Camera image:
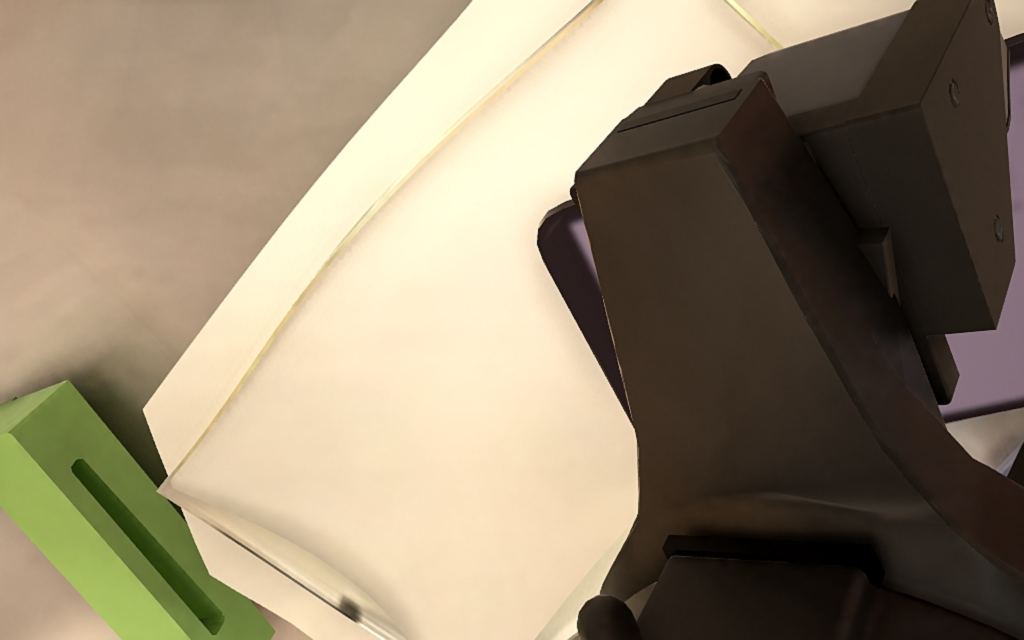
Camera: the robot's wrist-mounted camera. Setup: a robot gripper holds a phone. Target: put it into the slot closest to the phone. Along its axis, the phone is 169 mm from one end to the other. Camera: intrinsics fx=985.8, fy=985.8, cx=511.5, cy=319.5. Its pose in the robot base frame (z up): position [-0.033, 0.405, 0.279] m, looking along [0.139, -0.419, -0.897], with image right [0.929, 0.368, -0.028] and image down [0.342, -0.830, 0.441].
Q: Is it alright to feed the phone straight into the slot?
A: No. Swing the phone's back end 3 deg toward the camera, pivoting on its leading end. Shift the phone 22 mm down in the image and 4 mm away from the camera. Then guide it straight in.
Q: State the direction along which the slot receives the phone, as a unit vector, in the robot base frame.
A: [-0.60, -0.73, -0.34]
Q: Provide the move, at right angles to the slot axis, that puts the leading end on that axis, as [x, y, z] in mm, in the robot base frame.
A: [14.2, -15.6, 8.5]
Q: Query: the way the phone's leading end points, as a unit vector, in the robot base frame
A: [-0.63, -0.73, -0.28]
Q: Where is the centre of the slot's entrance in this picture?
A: (152, 547)
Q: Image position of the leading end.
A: (598, 354)
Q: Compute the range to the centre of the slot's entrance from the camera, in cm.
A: 34.6 cm
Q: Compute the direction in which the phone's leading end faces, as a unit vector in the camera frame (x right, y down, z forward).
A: [-0.84, 0.26, 0.47]
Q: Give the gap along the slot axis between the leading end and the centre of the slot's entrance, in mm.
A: 176 mm
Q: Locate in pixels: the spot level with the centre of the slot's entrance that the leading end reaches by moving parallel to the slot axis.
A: (128, 480)
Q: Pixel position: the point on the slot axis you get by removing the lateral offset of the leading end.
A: (629, 448)
